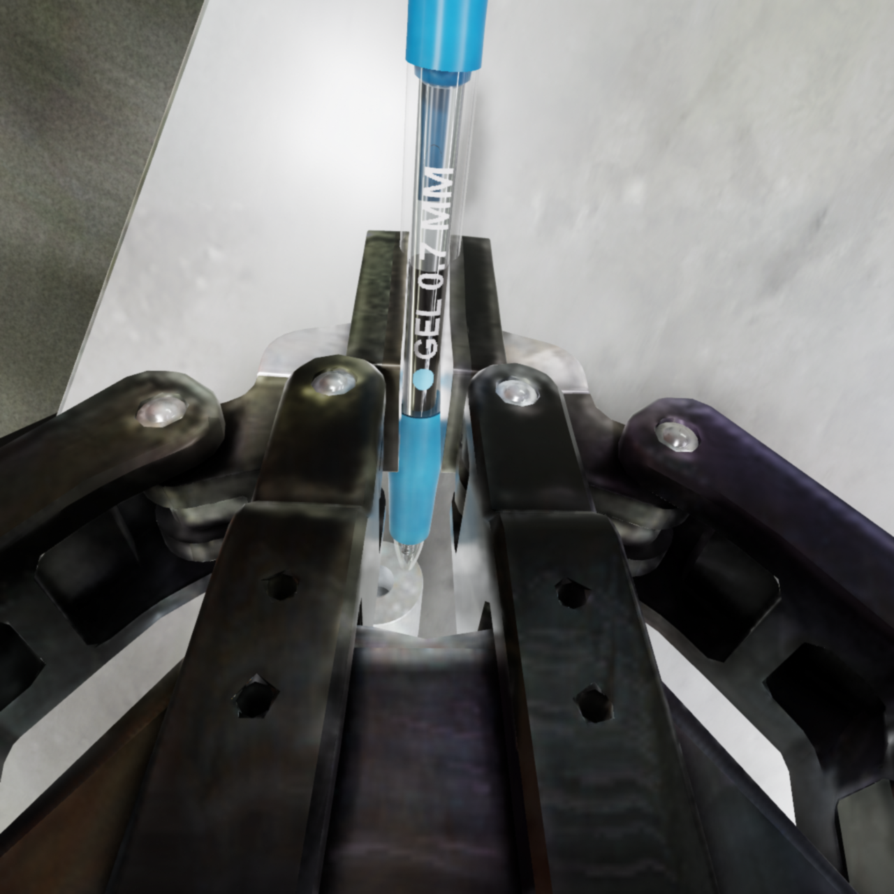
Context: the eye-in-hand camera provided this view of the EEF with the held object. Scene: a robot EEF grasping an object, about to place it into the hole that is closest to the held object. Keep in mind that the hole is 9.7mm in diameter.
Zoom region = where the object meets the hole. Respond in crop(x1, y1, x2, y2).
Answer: crop(340, 460, 490, 610)
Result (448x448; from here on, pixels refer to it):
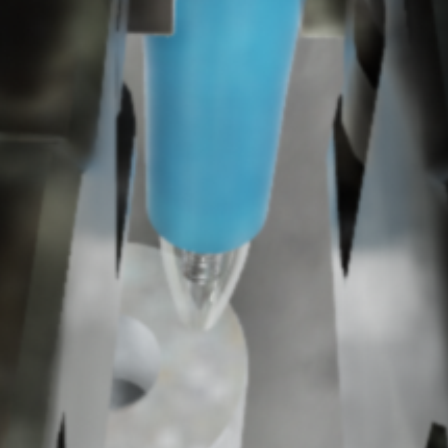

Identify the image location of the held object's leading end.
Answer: (199, 314)

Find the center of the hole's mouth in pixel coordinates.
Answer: (107, 360)

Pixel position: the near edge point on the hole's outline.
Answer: (105, 410)

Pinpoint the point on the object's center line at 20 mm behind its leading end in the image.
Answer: (210, 161)

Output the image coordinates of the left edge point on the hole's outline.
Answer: (53, 360)

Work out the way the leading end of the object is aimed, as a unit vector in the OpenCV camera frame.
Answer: [-0.09, 0.73, 0.68]

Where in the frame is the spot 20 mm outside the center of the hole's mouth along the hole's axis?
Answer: (105, 241)

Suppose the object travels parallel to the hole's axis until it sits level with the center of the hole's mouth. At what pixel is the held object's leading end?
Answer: (196, 365)

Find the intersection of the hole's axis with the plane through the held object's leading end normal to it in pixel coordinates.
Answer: (106, 308)

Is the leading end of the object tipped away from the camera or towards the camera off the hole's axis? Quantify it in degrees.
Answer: 7° towards

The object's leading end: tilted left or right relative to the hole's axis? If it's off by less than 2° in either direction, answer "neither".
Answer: neither

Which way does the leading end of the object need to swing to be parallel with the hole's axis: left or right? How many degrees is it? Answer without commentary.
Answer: 1° right

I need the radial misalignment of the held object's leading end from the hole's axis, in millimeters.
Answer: 8.0
